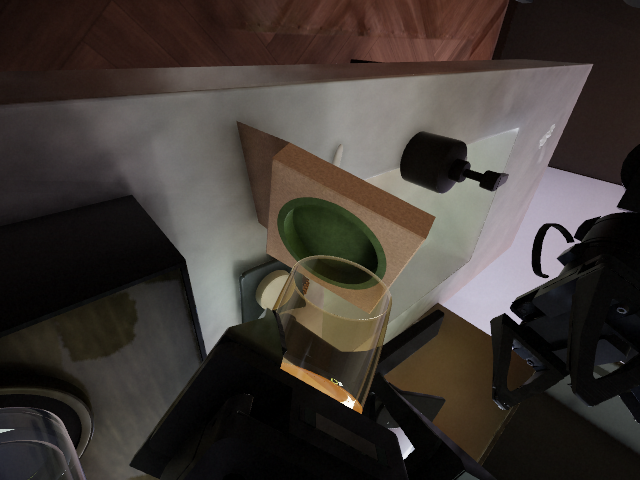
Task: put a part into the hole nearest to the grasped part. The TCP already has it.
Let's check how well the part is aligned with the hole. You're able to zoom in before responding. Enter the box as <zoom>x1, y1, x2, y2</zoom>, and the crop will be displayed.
<zoom>230, 140, 510, 420</zoom>
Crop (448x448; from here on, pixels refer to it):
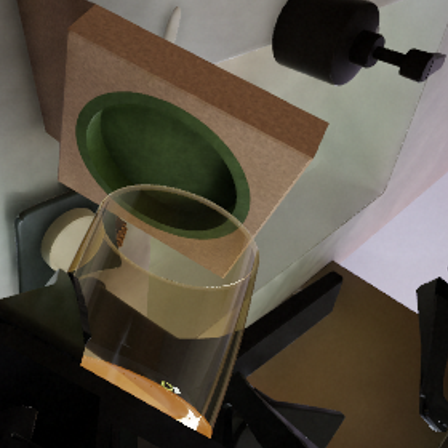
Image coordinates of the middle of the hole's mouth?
(157, 172)
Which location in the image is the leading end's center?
(175, 241)
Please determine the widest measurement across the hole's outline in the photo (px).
170
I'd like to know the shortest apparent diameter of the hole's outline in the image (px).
99
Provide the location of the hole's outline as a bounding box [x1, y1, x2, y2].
[86, 103, 236, 230]
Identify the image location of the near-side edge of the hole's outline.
(184, 122)
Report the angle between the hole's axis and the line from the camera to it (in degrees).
54
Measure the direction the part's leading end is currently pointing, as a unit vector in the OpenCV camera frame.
[0.33, -0.70, 0.64]
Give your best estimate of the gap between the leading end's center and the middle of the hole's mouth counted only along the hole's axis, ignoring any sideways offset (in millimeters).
16
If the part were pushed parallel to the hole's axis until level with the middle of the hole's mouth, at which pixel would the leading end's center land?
(191, 214)
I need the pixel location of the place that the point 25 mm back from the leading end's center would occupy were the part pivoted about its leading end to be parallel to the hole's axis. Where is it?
(147, 287)
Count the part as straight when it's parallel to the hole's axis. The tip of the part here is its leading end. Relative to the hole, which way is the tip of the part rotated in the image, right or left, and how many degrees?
Left, 9 degrees
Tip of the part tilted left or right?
Left
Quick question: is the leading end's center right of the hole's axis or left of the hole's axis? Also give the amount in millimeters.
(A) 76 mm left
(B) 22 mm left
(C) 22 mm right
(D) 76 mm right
C
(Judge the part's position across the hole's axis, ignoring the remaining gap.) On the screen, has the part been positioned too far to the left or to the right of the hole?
It has been positioned too far to the right.
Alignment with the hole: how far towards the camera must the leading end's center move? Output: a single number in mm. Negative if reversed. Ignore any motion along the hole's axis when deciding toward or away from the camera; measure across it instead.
+13
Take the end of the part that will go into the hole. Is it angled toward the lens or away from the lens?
Away from the lens
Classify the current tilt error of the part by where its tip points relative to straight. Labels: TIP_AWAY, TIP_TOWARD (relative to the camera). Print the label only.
TIP_AWAY
